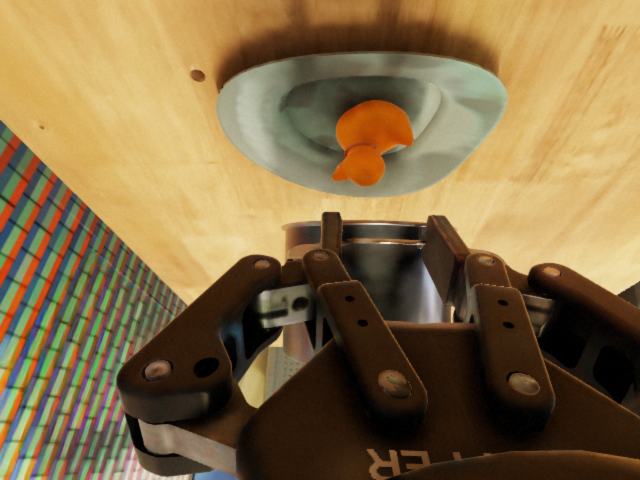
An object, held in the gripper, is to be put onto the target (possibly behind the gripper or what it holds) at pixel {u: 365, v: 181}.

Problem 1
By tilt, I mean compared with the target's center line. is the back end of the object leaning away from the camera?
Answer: yes
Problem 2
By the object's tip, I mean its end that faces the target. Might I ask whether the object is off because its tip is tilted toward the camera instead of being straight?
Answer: Yes
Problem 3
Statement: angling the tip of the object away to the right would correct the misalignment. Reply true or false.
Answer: false
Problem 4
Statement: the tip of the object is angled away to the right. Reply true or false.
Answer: true
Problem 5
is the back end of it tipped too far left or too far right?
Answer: left
